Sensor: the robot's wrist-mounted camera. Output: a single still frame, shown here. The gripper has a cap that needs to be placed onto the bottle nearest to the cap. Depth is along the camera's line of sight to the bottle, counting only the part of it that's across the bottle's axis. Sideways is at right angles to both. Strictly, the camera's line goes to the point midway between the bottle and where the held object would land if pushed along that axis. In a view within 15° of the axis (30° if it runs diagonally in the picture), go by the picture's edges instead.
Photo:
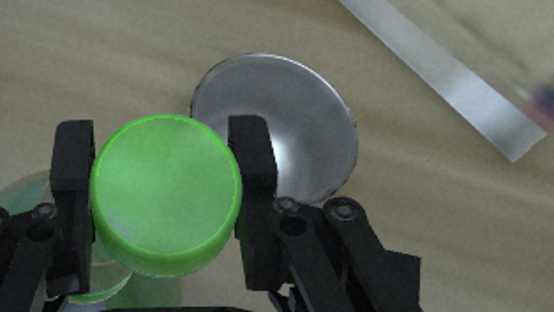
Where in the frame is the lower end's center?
(163, 204)
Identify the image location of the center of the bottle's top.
(94, 212)
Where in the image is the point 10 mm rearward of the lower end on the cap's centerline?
(163, 192)
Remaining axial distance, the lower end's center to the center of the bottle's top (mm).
6.7 mm
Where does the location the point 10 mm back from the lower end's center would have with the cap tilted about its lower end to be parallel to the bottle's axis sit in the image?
(172, 185)
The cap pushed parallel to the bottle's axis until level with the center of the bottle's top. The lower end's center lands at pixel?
(157, 216)
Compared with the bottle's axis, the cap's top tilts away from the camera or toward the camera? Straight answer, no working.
Toward
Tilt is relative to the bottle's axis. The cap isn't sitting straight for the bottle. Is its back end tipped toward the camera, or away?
Toward
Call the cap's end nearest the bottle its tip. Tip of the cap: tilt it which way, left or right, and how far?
7° to the left
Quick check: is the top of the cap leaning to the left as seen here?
Yes.
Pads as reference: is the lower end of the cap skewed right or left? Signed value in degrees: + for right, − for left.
0
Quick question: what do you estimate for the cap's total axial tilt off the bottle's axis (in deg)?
14°
